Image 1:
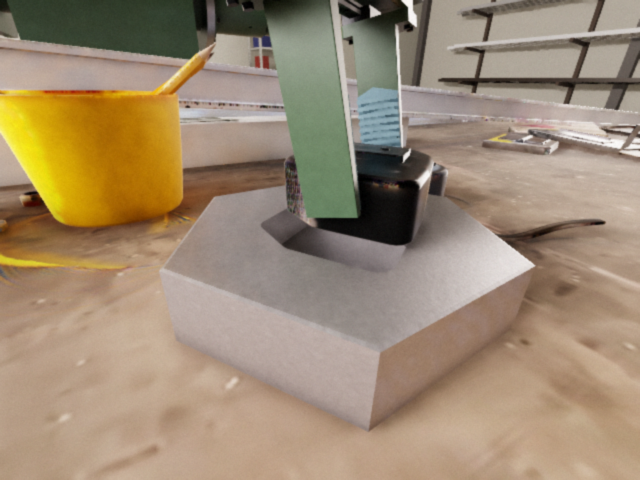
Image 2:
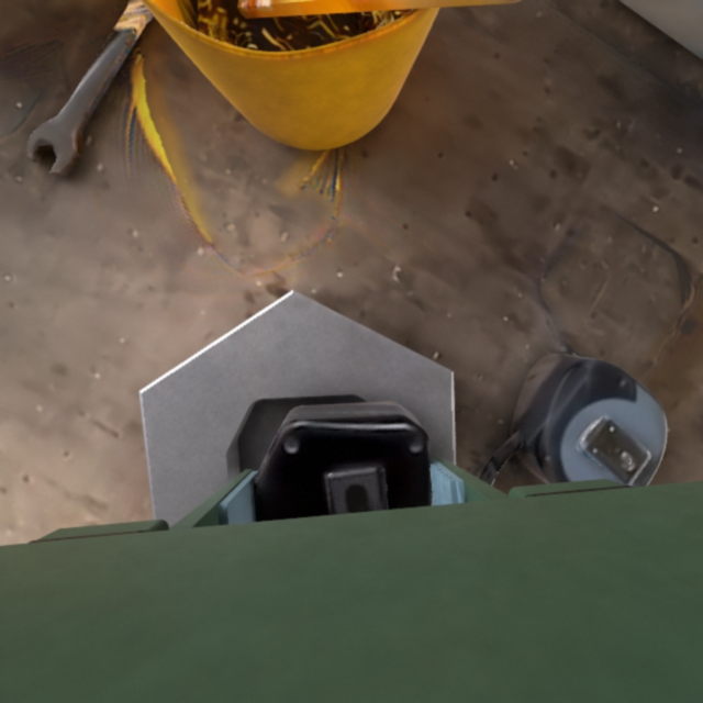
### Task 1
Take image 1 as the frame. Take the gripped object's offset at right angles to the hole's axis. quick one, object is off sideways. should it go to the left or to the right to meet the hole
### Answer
to the left

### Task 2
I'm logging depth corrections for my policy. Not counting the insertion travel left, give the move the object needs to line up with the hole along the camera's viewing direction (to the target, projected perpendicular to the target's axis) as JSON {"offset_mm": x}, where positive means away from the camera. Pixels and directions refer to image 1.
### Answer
{"offset_mm": -16.1}

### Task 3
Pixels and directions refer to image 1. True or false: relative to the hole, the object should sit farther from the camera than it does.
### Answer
False

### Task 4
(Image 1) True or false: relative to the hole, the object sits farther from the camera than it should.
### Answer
True
